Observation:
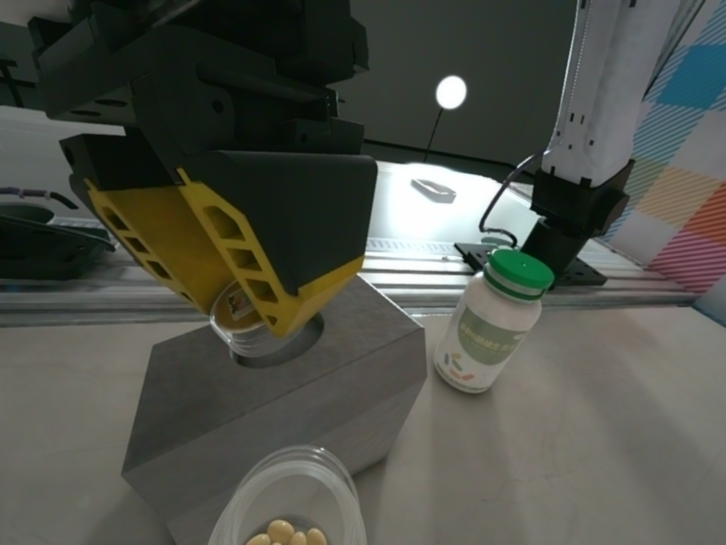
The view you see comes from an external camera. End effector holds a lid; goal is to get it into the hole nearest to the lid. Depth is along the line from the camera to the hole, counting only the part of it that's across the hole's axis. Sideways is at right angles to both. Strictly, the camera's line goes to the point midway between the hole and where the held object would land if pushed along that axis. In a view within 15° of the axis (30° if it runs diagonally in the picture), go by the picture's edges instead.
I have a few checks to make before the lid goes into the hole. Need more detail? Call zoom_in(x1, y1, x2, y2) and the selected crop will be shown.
zoom_in(170, 220, 370, 420)
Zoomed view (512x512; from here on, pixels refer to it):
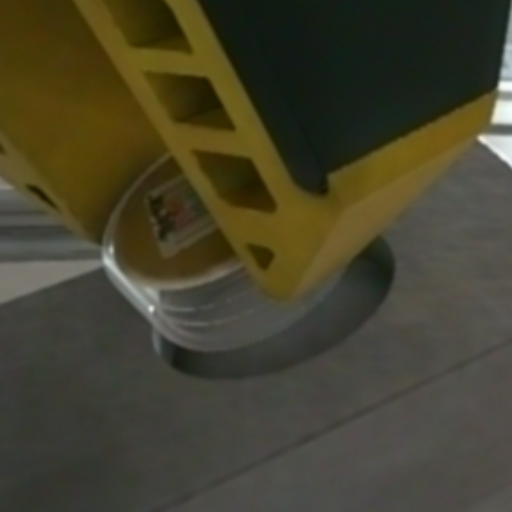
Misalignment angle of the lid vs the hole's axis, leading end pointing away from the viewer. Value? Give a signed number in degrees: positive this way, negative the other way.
+10
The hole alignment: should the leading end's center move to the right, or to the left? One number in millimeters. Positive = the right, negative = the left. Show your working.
Leading end at (256, 251), hole at (277, 288)
Gap along the axis ≈ 7.4 mm
Pushed straight in, it lands at (268, 284)
Its miss has a component of 7.1 px to the left
Scale that way ≈ 5.93 px/mm
Offset = 7.1 / 5.93 = 1.2 mm
So: +1.2
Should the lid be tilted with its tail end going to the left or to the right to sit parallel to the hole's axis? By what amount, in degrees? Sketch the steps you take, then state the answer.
Leading end at (256, 251)
10 mm back along its center line: (228, 215)
If it were straight, that would be at (239, 204)
The difference has a component of 13.6 px to the left
At about 6.35 px/mm, that's 13.6 / 6.35 = 2.1 mm
Its tail end leans asin(2.1 / 10) = 12° that way, so its leading end points to the right
So: 12° right
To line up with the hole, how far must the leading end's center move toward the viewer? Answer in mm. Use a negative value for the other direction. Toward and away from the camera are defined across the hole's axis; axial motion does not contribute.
+2.1
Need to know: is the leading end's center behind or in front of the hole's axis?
behind
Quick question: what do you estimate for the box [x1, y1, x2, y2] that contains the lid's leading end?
[151, 170, 361, 351]
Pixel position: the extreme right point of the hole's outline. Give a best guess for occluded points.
(389, 244)
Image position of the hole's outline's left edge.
(152, 336)
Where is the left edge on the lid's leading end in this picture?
(151, 310)
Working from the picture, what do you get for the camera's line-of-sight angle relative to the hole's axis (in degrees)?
56
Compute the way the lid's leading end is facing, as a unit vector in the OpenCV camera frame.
[0.25, 0.71, 0.65]
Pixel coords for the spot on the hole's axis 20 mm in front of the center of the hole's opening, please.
(243, 193)
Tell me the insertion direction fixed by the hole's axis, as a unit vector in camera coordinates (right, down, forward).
[0.14, 0.88, 0.46]
